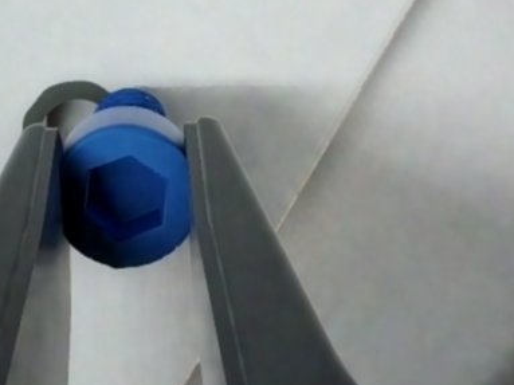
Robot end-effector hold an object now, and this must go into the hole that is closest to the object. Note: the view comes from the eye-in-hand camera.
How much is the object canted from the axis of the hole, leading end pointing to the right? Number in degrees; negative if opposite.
0.0

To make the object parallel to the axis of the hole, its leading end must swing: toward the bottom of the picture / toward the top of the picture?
down

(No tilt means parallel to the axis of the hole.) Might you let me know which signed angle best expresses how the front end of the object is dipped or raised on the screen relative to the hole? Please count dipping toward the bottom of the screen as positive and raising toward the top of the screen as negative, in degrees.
-2.1°

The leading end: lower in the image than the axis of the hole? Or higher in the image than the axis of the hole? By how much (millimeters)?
higher, 2 mm

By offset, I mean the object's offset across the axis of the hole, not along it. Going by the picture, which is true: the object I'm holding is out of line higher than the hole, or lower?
higher

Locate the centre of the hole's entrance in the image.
(78, 138)

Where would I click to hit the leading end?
(129, 123)

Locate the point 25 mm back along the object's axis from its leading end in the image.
(125, 187)

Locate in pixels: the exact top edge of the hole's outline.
(78, 99)

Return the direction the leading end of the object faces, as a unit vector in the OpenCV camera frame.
[0.04, -0.14, 0.99]

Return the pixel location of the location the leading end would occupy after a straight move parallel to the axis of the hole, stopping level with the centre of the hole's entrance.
(129, 121)
